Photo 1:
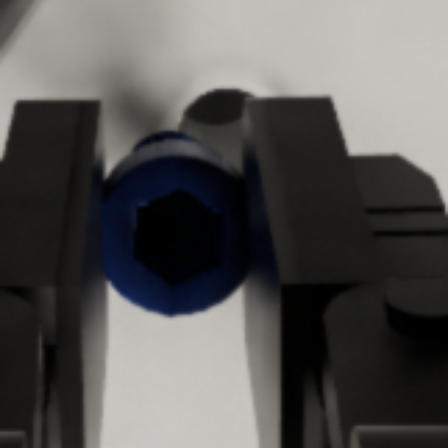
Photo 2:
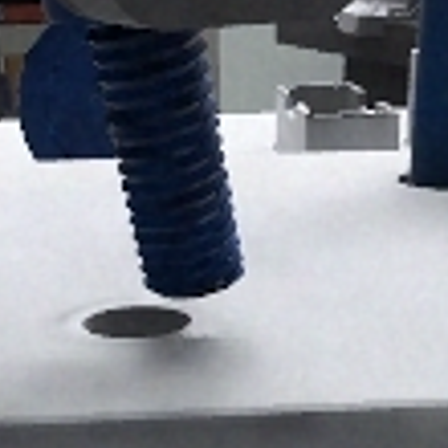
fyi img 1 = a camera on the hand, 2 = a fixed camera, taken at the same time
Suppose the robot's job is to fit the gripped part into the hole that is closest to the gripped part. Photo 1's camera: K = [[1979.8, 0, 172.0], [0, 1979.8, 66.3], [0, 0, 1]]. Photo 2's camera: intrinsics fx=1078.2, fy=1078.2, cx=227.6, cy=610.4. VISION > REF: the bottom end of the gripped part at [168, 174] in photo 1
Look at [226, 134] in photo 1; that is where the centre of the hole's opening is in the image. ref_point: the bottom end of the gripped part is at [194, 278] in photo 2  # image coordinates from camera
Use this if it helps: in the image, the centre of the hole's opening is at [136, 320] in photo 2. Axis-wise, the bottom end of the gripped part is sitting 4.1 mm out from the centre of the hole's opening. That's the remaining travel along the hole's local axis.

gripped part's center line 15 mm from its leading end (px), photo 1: [172, 205]
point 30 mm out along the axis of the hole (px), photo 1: [254, 272]
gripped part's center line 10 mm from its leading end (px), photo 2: [168, 150]
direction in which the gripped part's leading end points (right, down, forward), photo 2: [0.17, 0.75, 0.64]
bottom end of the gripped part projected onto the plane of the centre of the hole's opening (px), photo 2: [196, 329]
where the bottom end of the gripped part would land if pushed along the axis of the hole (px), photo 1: [166, 157]

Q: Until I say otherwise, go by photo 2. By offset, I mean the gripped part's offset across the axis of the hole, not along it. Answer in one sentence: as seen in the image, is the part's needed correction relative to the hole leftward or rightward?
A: Its needed correction is leftward.

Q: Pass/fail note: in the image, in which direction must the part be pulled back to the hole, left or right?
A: Left

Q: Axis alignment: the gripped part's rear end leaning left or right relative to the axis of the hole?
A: left

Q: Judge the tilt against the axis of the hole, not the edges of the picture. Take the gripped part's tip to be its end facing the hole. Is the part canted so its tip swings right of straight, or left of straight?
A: Right

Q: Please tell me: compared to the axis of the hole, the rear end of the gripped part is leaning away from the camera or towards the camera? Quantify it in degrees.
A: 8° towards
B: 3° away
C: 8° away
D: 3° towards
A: A

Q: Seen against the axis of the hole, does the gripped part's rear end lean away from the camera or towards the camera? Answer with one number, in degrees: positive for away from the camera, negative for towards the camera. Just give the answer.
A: -8

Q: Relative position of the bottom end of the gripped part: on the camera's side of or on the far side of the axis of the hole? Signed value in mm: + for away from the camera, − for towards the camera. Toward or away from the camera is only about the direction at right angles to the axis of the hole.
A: -3.3

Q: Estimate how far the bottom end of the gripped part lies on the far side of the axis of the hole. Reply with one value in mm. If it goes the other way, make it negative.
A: -3.3

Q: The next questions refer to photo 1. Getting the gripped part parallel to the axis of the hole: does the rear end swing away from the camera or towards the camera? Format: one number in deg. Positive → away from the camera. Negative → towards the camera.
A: 12

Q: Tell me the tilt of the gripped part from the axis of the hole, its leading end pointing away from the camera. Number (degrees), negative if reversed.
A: 12

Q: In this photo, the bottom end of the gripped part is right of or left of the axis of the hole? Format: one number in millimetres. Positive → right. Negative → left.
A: -5.8

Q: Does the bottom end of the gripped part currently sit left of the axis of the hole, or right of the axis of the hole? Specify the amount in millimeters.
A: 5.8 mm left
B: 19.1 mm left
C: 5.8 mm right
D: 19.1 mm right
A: A
